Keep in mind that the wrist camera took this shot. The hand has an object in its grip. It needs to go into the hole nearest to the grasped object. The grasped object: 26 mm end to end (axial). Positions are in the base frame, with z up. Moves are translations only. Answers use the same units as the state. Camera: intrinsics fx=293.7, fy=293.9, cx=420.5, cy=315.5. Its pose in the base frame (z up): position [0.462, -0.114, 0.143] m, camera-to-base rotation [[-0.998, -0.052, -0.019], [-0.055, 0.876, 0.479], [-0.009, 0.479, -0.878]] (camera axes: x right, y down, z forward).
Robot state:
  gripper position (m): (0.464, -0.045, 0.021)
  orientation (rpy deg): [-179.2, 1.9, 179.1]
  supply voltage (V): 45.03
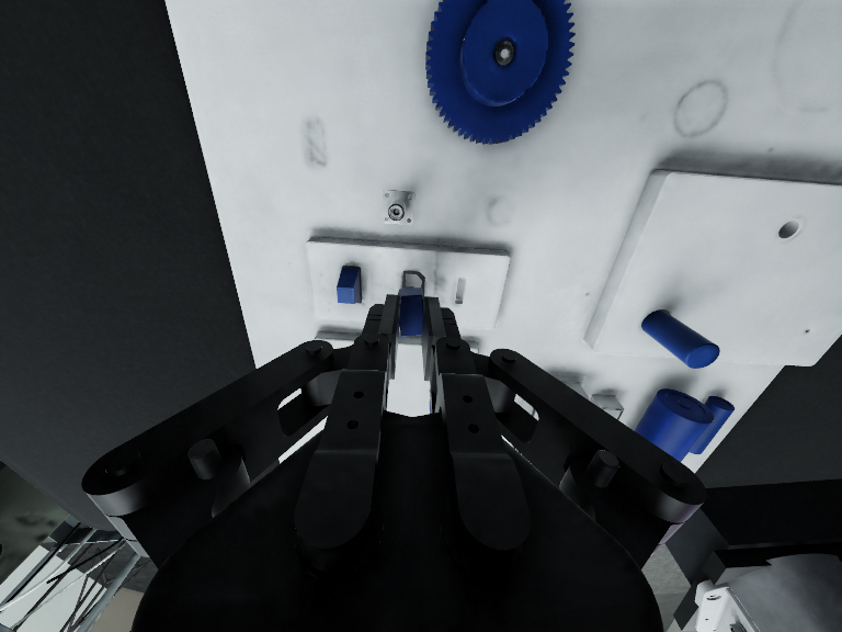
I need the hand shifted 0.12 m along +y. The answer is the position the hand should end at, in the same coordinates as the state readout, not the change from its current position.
(0.464, 0.075, 0.021)
